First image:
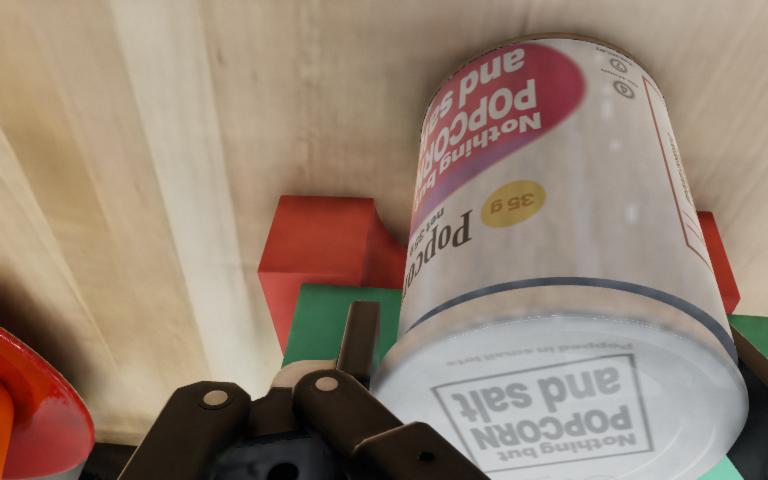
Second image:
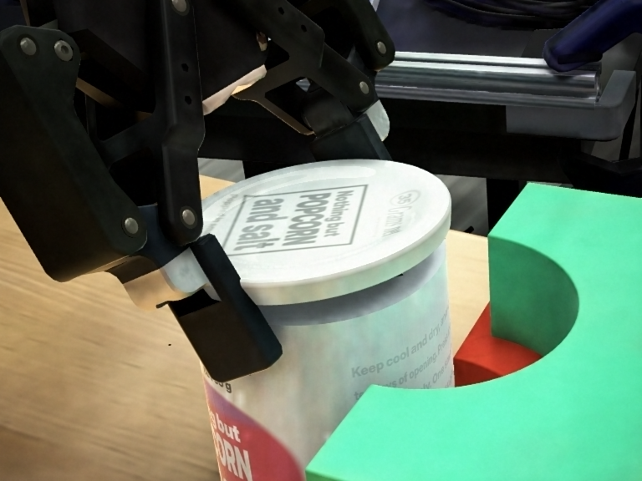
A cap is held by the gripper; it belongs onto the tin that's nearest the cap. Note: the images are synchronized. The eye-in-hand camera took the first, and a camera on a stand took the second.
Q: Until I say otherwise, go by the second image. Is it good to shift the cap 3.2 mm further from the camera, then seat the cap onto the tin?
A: No. Tilt the cap's back end 4° to the right and 6° nearer to the camera, pivoting on its leading end. Then make that move, and slide it straight on.
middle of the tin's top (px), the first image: (556, 380)
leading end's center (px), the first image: (544, 406)
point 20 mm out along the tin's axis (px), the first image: (563, 465)
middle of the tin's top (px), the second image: (314, 250)
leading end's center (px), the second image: (311, 238)
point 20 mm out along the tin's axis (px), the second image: (306, 188)
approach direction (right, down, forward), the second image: [0.10, 0.86, 0.50]
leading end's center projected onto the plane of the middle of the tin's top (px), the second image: (313, 256)
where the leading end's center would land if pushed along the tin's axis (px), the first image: (543, 382)
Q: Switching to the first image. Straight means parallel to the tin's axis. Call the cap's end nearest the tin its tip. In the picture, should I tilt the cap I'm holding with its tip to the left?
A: No
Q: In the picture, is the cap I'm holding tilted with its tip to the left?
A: Yes
